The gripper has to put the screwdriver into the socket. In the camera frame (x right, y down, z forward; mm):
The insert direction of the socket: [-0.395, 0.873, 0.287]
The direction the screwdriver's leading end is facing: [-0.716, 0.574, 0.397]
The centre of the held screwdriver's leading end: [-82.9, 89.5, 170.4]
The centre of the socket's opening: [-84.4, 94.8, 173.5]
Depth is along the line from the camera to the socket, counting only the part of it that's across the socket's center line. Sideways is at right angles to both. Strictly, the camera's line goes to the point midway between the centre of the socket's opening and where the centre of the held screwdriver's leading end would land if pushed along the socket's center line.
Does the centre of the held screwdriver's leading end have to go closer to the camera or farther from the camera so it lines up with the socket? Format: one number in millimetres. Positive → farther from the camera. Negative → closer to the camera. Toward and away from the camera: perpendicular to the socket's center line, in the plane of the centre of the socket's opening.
1
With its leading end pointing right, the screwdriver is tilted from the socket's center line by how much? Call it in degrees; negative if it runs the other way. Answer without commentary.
-21.0
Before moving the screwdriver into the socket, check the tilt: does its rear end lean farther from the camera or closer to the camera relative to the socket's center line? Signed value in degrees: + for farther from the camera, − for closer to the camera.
-15.9
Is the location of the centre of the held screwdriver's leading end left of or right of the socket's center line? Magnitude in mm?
left, 1 mm
